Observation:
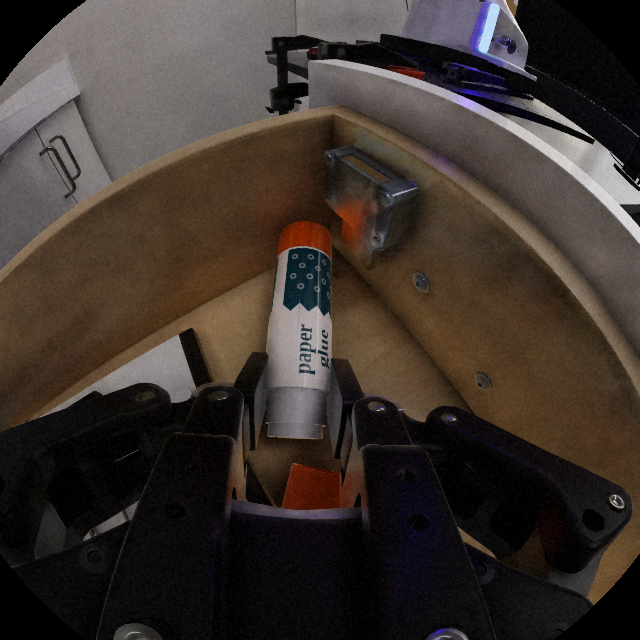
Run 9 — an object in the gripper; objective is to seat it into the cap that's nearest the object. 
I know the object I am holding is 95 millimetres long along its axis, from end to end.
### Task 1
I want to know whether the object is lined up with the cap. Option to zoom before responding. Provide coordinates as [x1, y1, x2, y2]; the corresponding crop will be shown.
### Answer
[210, 250, 480, 520]
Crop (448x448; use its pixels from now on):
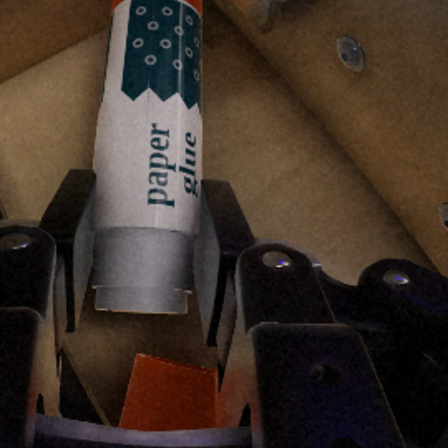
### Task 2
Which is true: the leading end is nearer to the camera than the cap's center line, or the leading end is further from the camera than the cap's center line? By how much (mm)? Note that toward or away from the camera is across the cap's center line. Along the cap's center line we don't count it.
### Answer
Can't tell exactly from this view: somewhere between 14.0 mm nearer and 5.0 mm further. I'd look again from closer, or from another side.
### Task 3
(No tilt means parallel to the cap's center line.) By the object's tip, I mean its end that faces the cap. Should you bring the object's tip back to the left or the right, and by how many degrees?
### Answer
The left, 13°
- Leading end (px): [141, 312]
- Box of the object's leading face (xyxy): [95, 309, 187, 313]
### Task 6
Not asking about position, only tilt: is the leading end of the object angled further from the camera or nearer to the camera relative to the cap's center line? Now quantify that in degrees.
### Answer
Further, 3 deg
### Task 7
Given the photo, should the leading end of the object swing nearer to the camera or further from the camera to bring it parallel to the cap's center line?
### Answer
Nearer
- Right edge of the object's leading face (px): [187, 313]
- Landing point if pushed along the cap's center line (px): [130, 352]
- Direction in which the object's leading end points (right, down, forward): [-0.02, 0.90, -0.44]
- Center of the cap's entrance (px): [195, 367]
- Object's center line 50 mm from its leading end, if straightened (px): [192, 122]
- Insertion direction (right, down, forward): [-0.24, 0.85, -0.47]
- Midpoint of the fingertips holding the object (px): [146, 210]
